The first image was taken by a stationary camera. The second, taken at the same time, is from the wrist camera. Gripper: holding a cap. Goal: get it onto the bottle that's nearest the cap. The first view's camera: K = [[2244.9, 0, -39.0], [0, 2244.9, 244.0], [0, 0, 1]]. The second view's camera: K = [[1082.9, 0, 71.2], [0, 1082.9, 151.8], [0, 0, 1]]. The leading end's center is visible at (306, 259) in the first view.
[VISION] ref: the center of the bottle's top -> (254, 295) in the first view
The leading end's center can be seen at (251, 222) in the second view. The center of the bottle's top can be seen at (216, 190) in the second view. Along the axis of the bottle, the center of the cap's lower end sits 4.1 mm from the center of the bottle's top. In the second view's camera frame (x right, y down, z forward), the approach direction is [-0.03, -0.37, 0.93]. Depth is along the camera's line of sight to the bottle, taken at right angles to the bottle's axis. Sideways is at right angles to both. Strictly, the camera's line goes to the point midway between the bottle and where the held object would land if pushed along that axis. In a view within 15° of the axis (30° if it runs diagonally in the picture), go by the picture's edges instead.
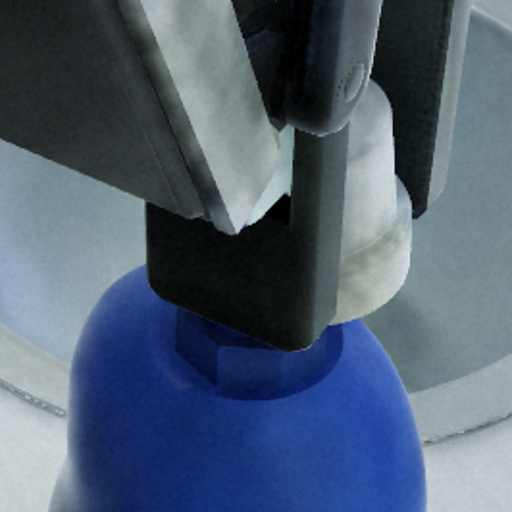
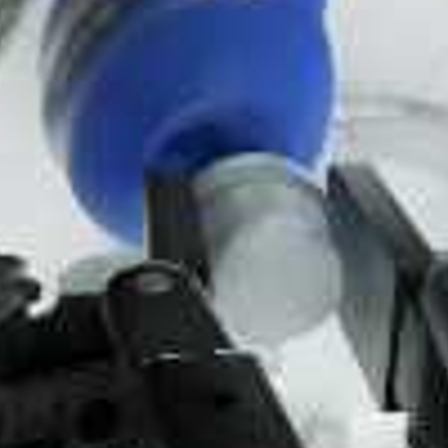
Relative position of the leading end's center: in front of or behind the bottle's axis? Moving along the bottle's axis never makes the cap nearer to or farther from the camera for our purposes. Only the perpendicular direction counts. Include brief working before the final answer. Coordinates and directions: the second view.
The second view: leading end at (251, 222), bottle at (216, 190)
The first view: leading end at (306, 259), bottle at (254, 295)
Let g be the gap along the axis, d the offset away from the second view's camera, and s the offset to the right in the second view
s ≈ 3.3 mm
In the second view it looks 6.8 mm out along the axis: 0.43 g + 0.9 d - 0.02 s = 6.8
In the first view it looks 4.8 mm out along the axis: 0.73 g - 0.07 d + 0.68 s = 4.8
Solving: g = 4.0 mm, d = 5.7 mm
Answer: Behind
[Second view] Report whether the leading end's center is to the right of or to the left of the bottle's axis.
Right
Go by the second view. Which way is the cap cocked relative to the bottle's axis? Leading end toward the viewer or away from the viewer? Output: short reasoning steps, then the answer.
If it were straight, the cap would be seen about 28° from end-on
It's seen about 24° from end-on
Its back end leans 28 - 24 = 4° toward the viewer, so its leading end points away from the viewer
Answer: Away
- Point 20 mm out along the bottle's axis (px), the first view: (263, 170)
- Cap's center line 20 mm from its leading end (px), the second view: (273, 274)
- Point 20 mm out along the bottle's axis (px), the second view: (237, 245)
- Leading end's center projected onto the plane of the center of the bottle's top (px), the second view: (247, 212)
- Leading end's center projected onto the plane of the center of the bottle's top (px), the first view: (303, 284)
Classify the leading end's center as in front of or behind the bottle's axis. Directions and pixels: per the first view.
Behind
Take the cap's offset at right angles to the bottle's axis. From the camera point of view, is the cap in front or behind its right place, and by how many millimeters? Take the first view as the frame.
Behind, 2.8 mm
